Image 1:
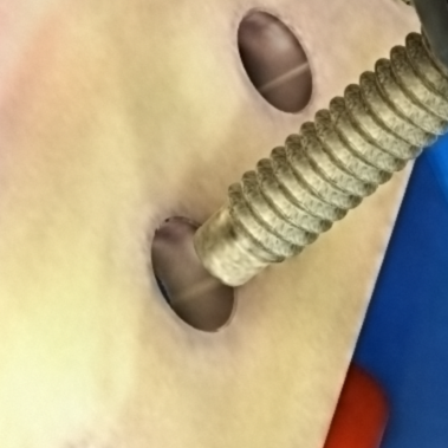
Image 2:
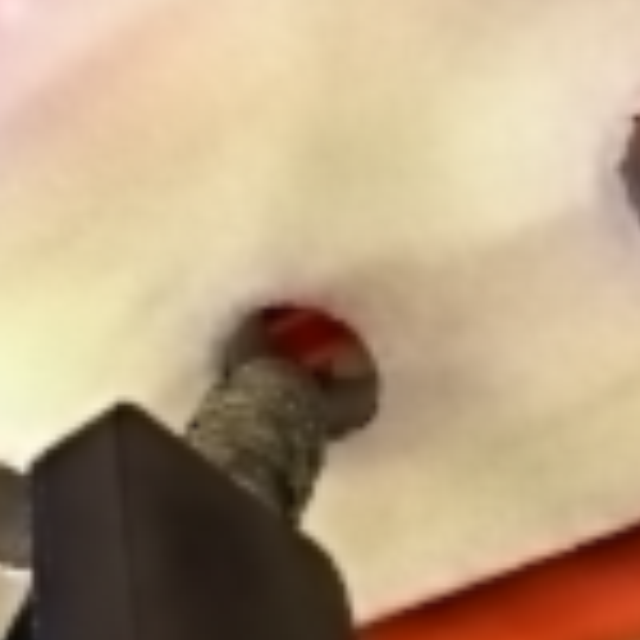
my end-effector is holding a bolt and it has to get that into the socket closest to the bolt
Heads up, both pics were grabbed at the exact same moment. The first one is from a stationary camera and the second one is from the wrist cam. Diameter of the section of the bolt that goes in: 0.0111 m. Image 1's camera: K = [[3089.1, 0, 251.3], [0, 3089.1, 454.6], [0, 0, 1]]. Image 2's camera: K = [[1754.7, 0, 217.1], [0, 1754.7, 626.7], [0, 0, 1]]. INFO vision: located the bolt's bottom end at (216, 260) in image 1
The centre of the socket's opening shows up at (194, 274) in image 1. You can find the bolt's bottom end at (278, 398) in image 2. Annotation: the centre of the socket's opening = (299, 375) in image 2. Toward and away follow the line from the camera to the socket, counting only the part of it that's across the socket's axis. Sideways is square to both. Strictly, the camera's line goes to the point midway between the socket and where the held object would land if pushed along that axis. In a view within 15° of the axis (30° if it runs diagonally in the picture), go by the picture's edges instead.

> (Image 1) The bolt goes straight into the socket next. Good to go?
No. Tilt the bolt's rear end 12 degrees down in the image and 9 degrees closer to the camera, pivoting on its leading end. Then slide it straight in.
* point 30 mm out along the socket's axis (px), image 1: (382, 181)
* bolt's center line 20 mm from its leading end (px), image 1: (334, 161)
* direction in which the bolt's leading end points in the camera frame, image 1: [-0.69, 0.54, 0.48]
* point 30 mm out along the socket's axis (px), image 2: (182, 593)
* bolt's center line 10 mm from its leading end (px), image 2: (256, 445)
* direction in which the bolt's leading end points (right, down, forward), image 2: [0.21, -0.49, 0.85]
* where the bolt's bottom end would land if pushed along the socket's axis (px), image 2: (293, 371)
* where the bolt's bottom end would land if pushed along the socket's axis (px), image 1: (190, 272)

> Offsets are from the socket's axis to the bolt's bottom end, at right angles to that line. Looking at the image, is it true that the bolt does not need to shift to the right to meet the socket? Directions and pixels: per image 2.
No

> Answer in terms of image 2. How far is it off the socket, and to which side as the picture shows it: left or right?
1 mm to the left
